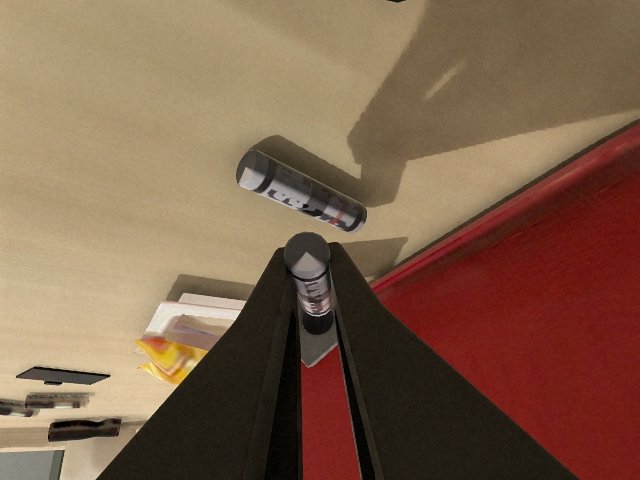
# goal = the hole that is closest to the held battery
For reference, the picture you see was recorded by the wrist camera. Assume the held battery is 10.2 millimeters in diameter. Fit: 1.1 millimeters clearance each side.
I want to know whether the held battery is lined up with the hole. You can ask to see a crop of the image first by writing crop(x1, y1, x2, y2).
crop(270, 260, 380, 370)
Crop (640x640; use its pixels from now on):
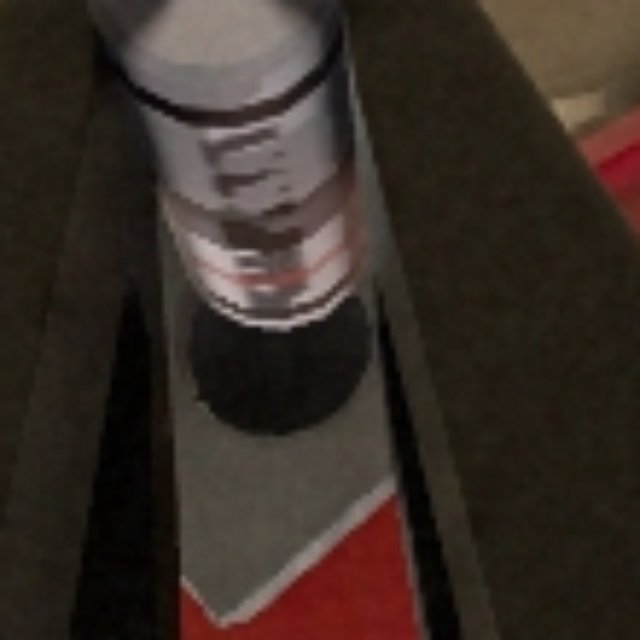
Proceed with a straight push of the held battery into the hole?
Not yet. Tilt the held battery's rear end 7° down in the image, pivoting on its leading end. Shift the held battery 1.4 mm left and 2.9 mm down in the image. Then guide it straight in.
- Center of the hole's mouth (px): (272, 333)
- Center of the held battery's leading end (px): (277, 240)
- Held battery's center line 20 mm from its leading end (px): (253, 134)
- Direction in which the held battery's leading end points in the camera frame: [0.05, 0.38, 0.92]
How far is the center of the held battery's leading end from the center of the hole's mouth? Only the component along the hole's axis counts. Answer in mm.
Can't tell exactly from nearly end-on: probably 13 to 30 mm. A look from the side would help.
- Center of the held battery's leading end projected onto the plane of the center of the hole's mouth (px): (295, 286)
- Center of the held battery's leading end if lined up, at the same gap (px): (250, 295)
